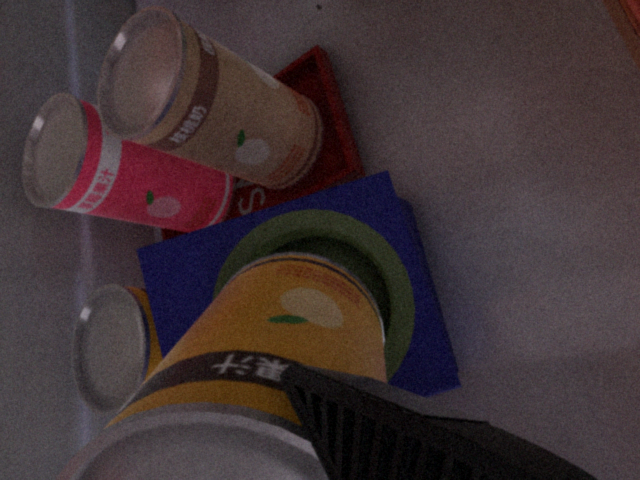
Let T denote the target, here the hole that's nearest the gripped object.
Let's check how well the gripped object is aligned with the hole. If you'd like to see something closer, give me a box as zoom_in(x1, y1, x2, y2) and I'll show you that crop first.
zoom_in(70, 120, 430, 480)
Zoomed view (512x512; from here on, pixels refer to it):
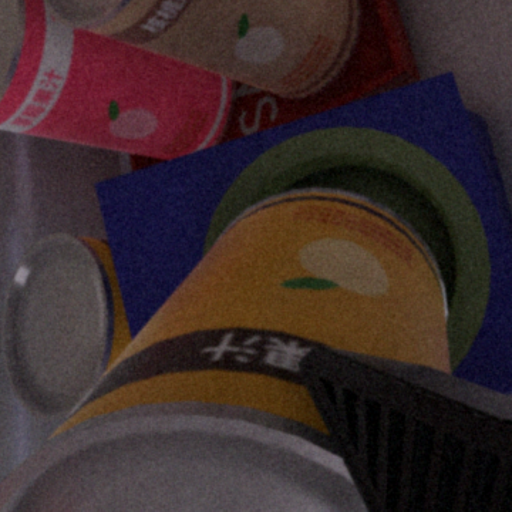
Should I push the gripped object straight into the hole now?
Not yet. Swing the gripped object's tail end 22° toward the top of the picture, pivoting on its leading end. Shift the gripped object 3.6 mm to the right and 9.5 mm toward the top of the picture. Then slide it straight in.
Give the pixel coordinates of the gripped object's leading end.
(321, 307)
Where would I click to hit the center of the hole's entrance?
(343, 269)
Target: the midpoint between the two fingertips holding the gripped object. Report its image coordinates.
(206, 478)
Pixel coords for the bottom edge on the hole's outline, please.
(343, 391)
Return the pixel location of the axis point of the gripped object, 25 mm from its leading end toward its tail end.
(305, 358)
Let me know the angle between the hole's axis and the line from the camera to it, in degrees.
5
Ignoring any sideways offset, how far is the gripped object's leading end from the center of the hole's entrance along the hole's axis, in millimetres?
Unclear from nearly end-on: about 9 to 29 mm. A side view would settle it.
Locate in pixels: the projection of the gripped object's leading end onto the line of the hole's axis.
(336, 268)
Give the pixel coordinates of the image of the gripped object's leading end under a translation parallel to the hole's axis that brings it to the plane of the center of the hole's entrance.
(330, 304)
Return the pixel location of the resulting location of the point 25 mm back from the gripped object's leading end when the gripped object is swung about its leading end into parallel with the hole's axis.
(307, 313)
